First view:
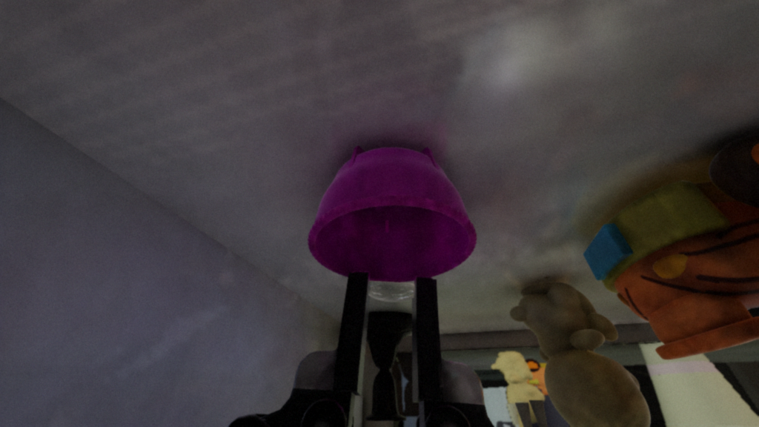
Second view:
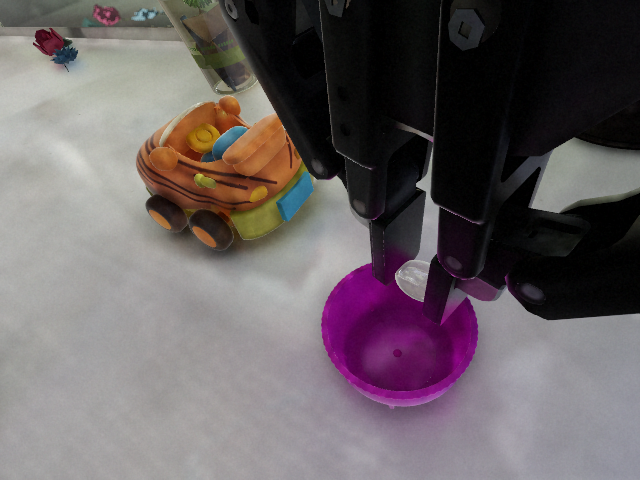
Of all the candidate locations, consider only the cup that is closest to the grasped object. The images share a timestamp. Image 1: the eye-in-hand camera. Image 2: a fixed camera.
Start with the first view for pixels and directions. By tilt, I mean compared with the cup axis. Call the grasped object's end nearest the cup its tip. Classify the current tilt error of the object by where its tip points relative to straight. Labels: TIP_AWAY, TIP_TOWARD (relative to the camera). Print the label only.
TIP_TOWARD

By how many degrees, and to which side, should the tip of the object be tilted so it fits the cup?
4° to the left

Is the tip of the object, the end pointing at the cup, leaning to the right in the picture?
Yes

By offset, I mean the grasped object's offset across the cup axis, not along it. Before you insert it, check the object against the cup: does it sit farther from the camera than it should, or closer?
Farther

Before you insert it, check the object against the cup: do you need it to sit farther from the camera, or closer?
Closer
